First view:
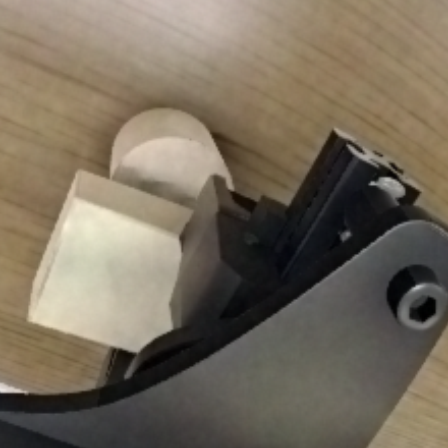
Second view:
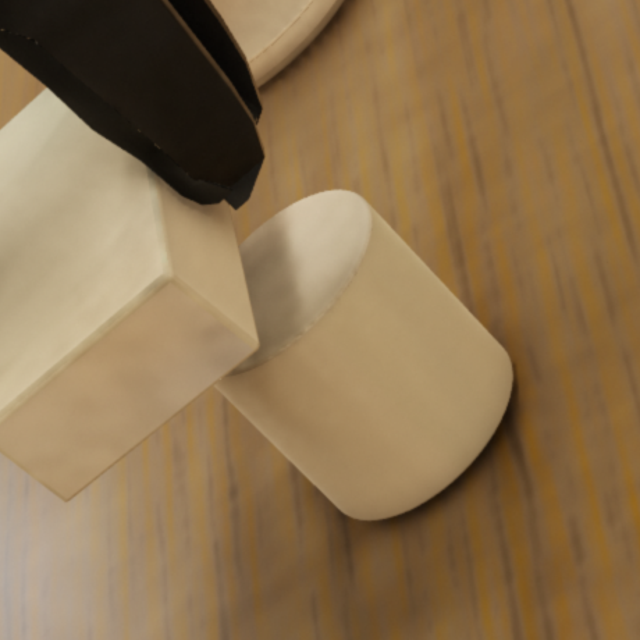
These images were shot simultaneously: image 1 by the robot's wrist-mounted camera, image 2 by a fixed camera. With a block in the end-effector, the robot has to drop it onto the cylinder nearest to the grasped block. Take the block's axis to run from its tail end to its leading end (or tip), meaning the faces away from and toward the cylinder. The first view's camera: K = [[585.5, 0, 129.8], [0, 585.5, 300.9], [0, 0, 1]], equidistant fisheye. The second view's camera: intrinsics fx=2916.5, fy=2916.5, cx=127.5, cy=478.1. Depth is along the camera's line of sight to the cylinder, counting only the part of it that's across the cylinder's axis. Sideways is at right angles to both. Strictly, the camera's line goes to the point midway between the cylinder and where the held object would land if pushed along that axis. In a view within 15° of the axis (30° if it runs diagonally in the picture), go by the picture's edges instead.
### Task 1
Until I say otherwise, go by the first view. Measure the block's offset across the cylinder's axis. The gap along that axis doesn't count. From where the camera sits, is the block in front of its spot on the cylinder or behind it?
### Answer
behind

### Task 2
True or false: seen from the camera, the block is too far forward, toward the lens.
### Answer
False

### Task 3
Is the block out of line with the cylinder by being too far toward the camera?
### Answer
No

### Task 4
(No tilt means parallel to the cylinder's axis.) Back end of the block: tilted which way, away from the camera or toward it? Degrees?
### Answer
Away from the camera, 4°
